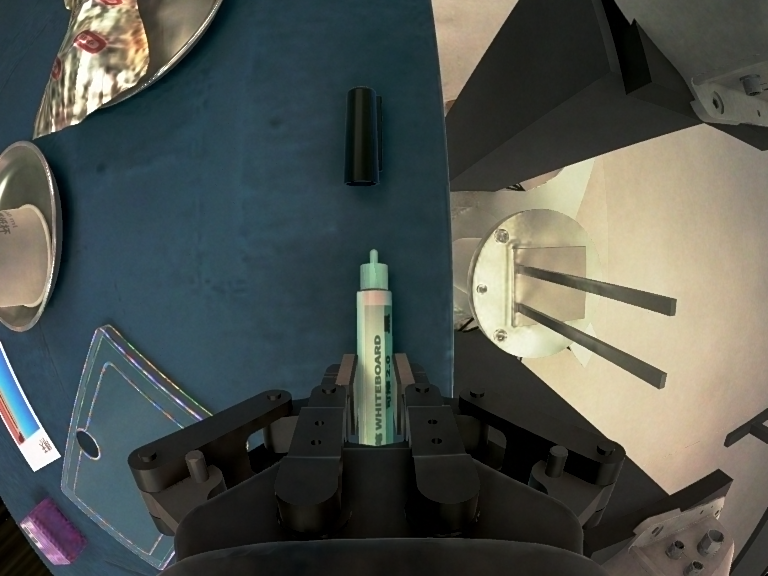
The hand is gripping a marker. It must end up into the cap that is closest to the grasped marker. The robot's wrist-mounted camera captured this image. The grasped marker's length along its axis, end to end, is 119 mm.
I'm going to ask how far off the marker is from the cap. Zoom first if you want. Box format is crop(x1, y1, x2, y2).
crop(260, 130, 510, 380)
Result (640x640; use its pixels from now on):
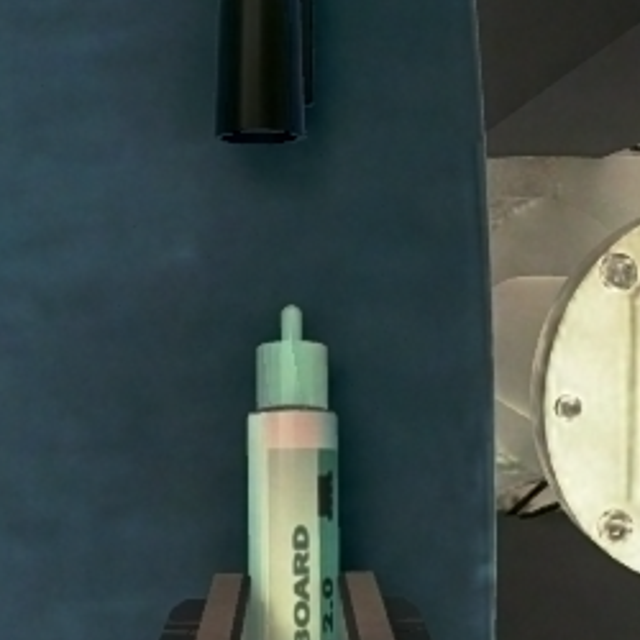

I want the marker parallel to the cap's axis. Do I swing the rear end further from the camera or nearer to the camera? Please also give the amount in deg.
15° further

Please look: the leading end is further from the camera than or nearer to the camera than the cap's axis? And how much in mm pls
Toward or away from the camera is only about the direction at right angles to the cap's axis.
Can't tell exactly from this view: probably between 4.0 mm nearer and 9.0 mm further. I'd look again from closer, or from another side.

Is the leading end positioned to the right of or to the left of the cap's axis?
Right

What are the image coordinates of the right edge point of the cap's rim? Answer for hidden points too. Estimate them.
[298, 137]

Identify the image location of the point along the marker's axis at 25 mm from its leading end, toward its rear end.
[292, 442]

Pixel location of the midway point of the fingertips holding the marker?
[295, 638]

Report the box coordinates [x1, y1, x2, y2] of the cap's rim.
[220, 131, 298, 144]

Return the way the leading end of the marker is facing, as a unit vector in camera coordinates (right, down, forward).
[-0.01, -0.99, 0.12]

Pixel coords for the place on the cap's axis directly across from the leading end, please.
[261, 306]

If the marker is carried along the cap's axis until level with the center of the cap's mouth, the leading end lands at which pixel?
[289, 141]
